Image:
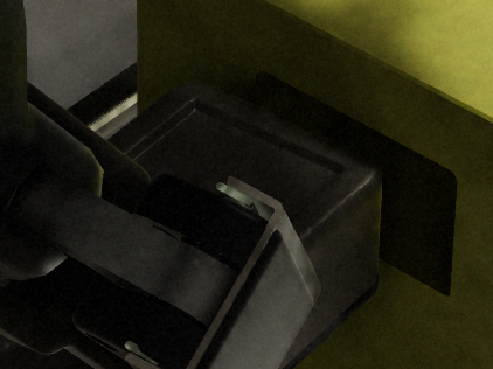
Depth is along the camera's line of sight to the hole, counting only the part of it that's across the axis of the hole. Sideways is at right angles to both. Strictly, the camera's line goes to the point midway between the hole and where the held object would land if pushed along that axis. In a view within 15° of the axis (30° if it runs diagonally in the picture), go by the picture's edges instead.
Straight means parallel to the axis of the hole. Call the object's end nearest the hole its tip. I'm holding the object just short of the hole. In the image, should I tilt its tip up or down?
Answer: Down

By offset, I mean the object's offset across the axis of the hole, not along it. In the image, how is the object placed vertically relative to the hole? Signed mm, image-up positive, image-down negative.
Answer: +8.2 mm

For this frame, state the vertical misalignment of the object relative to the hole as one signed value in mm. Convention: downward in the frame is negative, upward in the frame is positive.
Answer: +8.2 mm

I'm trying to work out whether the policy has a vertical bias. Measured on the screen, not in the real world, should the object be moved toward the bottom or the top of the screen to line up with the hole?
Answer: Bottom

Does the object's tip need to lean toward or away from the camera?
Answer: It needs to lean toward the camera.

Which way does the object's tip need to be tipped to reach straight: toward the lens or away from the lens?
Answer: Toward the lens, by 2°.

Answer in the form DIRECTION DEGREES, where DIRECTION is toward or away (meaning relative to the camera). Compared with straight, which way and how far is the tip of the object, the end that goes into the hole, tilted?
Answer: away 2

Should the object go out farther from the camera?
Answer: No
